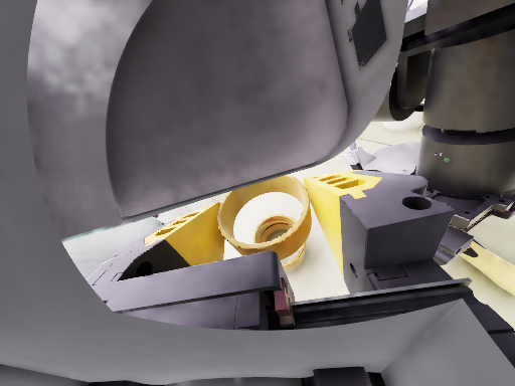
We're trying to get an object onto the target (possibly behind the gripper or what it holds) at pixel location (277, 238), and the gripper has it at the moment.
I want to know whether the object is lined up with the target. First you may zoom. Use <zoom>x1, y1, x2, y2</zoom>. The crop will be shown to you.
<zoom>190, 160, 370, 340</zoom>
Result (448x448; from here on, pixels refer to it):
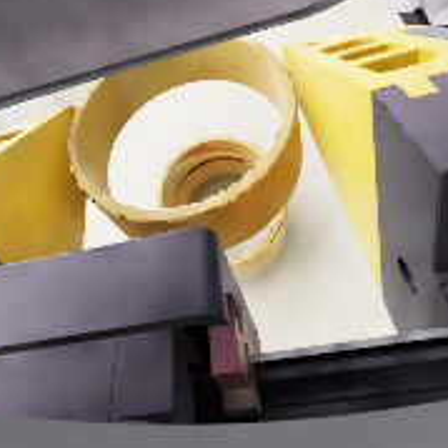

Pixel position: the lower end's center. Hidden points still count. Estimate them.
(194, 150)

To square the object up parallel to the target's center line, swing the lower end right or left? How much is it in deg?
1° left

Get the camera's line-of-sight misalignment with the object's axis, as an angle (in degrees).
36

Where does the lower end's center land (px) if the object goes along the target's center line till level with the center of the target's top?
(233, 213)

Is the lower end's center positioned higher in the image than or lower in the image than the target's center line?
Lower

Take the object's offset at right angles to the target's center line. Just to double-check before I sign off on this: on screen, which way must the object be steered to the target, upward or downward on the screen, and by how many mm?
Upward, 10.0 mm

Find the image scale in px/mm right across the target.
1.9

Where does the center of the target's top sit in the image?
(217, 194)

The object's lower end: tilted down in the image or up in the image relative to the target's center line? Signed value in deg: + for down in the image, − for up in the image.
10

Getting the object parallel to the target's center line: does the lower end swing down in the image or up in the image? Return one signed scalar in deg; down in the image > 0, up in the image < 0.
-10

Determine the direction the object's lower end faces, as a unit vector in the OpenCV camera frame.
[0.31, 0.66, 0.68]
